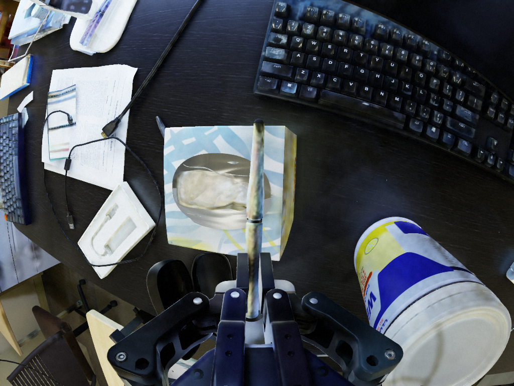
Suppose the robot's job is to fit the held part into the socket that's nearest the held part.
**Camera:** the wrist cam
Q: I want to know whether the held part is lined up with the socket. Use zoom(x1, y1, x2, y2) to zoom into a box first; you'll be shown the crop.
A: zoom(200, 250, 300, 350)
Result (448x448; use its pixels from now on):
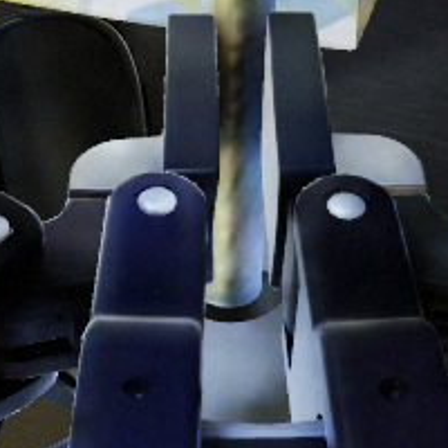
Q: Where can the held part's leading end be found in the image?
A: [227, 292]
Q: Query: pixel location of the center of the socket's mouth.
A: [238, 294]
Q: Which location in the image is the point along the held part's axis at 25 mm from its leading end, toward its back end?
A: [232, 166]
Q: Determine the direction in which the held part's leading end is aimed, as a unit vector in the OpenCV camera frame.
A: [-0.04, 0.99, 0.14]
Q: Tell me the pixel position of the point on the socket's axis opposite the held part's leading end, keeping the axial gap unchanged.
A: [237, 289]
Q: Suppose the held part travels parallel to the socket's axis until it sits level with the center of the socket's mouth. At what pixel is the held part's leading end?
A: [228, 297]
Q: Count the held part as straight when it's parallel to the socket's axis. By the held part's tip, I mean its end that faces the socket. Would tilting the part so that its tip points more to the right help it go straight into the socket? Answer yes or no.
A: yes
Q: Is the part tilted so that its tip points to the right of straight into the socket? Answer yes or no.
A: no
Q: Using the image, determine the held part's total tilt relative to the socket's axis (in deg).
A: 10
